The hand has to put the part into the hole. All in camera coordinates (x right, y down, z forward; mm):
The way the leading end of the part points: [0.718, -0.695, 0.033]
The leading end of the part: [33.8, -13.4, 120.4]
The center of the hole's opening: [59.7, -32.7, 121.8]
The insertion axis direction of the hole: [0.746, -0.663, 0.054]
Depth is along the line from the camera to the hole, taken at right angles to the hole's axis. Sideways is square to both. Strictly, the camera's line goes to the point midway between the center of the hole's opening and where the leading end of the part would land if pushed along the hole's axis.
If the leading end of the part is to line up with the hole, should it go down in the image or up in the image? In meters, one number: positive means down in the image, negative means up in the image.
0.0028
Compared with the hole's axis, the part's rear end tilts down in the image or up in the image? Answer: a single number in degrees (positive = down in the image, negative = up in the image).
2.3
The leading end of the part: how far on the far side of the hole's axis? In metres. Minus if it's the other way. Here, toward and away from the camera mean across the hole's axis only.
0.0001
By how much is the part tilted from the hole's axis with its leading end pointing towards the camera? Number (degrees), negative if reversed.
1.5
